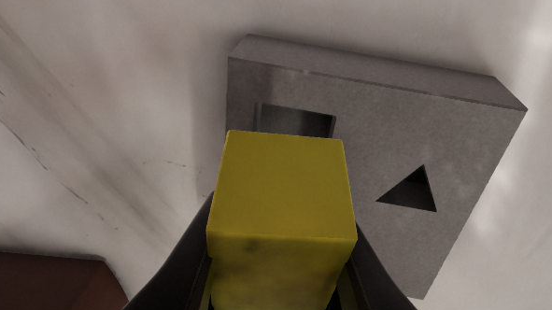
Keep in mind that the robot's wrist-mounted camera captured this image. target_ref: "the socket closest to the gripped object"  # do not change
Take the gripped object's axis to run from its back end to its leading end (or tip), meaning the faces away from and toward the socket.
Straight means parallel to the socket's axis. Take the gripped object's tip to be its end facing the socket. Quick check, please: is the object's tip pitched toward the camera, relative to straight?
Yes
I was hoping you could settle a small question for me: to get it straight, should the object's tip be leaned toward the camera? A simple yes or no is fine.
No
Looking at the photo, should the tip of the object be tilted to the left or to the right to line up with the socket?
To the right.
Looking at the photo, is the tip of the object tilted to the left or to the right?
To the left.
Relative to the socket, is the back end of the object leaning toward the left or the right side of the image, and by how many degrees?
Toward the right side, 8.5 degrees
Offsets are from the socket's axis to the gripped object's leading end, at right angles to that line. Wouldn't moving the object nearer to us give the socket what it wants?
No
